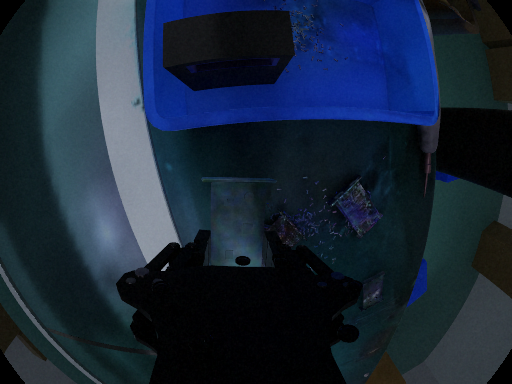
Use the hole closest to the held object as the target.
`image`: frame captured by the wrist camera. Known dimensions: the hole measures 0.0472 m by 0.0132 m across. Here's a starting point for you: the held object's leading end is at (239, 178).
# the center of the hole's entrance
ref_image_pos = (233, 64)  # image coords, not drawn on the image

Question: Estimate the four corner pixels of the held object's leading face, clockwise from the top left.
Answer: (201, 176), (270, 178), (276, 180), (202, 178)
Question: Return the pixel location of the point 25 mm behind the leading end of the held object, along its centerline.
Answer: (237, 218)
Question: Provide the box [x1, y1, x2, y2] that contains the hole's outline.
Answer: [190, 58, 274, 72]
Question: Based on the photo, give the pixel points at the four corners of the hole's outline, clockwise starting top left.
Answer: (190, 65), (274, 58), (271, 65), (195, 72)
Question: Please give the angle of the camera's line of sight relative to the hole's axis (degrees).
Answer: 71
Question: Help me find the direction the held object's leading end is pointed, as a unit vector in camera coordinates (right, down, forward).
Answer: [0.05, -0.99, -0.16]
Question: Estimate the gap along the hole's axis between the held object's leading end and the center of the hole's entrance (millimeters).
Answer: 69.6
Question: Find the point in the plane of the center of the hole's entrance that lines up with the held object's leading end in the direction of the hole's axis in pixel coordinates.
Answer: (229, 64)
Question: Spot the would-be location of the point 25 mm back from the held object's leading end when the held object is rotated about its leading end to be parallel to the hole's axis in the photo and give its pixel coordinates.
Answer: (242, 216)
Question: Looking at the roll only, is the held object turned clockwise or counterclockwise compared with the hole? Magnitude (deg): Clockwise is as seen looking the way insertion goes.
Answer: 14 degrees clockwise
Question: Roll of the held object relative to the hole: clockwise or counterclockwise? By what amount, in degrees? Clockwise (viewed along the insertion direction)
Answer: 14 degrees clockwise
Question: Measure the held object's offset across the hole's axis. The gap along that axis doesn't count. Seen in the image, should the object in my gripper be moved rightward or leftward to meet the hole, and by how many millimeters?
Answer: Rightward, 1.8 mm
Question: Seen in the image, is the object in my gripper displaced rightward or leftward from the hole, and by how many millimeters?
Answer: Leftward, 1.8 mm
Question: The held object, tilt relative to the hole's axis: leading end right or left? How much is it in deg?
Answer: 8 degrees right
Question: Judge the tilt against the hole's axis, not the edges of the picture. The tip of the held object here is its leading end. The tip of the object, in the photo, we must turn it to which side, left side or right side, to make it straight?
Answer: left
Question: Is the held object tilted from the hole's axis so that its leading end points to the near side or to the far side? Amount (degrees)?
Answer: 7 degrees to the far side
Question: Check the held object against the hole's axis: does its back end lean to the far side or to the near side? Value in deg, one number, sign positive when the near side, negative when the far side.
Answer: 7
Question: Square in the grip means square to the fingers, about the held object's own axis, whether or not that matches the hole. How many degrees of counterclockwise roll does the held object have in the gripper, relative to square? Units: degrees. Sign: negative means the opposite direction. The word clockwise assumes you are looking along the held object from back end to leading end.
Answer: -12
